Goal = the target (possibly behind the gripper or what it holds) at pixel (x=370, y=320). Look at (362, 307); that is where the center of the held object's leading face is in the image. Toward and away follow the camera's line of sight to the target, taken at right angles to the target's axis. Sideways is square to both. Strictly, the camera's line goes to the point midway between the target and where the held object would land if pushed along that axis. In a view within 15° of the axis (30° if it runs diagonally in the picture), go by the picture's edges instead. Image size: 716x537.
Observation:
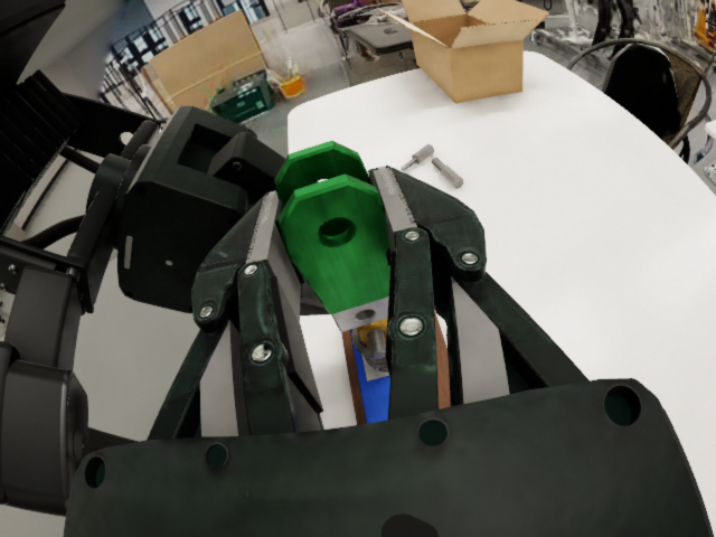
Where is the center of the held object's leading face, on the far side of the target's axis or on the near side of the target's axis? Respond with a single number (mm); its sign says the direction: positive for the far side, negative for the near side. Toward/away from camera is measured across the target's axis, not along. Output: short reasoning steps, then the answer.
Bottom at (362, 307), target at (370, 320)
Gap along the axis ≈ 14.8 mm
Pushed straight on, it lands at (369, 320)
Its miss has a component of 0.5 px to the far side
Scale that way ≈ 1.74 px/mm
Offset = 0.5 / 1.74 = 0.3 mm
Answer: 0.3
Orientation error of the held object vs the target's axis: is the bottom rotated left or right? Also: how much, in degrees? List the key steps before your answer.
Bottom at (362, 307)
50 mm back along its center line: (338, 236)
If it were straight, that would be at (327, 241)
The difference has a component of 12.7 px right
At about 2.92 px/mm, that's 12.7 / 2.92 = 4.3 mm
Its top leans asin(4.3 / 50) = 5° that way, so its bottom points left
Answer: Left, 5°
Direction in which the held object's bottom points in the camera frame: [0.18, 0.58, 0.79]
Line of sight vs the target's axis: 28°
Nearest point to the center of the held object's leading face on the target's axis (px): (363, 307)
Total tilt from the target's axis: 5°
